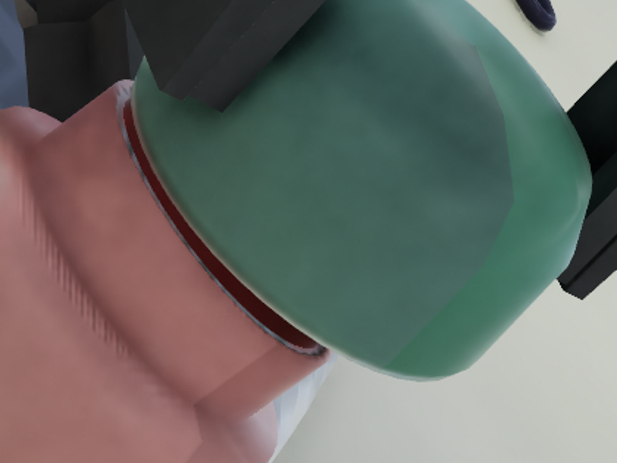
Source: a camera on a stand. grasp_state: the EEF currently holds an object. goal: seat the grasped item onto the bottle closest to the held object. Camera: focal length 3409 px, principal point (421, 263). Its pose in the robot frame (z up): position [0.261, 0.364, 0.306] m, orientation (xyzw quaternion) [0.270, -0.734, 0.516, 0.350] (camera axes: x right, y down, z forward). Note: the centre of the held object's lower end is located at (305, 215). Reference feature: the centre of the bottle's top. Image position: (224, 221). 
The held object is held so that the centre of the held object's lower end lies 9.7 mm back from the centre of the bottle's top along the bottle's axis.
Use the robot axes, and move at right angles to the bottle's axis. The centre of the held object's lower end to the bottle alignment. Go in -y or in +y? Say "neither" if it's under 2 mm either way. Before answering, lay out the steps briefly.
Move down in the image ≈ -6.8 mm, along [-0.98, 0.20, 0.00]
Move away from the camera ≈ -6.3 mm, along [-0.20, -0.98, 0.00]
y: -6.8 × 0.2 + -6.3 × -0.98 = 4.8 mm
Final answer: +y
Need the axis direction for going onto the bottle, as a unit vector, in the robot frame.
[0.00, 0.00, -1.00]
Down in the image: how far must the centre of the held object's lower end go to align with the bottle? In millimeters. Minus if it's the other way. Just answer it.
-6.8
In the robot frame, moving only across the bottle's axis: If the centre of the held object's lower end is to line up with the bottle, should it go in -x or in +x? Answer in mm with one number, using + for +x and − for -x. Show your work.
Move down in the image ≈ -6.8 mm, along [-0.98, 0.20, 0.00]
Move away from the camera ≈ -6.3 mm, along [-0.20, -0.98, 0.00]
x: -6.8 × -0.98 + -6.3 × -0.2 = 7.9 mm
Final answer: 7.9
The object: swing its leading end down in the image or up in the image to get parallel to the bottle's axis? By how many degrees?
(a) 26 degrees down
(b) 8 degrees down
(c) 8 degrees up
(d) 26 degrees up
c
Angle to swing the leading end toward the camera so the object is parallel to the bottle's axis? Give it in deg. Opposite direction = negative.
10
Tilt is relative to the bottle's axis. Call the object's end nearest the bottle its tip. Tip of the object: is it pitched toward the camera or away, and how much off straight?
Away, 10°
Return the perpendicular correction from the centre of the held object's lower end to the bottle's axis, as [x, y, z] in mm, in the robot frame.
[8.0, 4.8, 0.0]
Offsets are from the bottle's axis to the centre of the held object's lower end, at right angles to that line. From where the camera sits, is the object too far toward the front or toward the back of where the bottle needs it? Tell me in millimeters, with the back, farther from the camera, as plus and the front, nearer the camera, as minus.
+6.3 mm
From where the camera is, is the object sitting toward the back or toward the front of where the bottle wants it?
back
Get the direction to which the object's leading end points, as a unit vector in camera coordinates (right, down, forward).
[-0.66, 0.64, 0.39]
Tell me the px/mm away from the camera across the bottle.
1.6
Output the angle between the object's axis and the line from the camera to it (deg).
66 degrees
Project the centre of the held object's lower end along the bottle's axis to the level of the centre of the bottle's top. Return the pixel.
(258, 249)
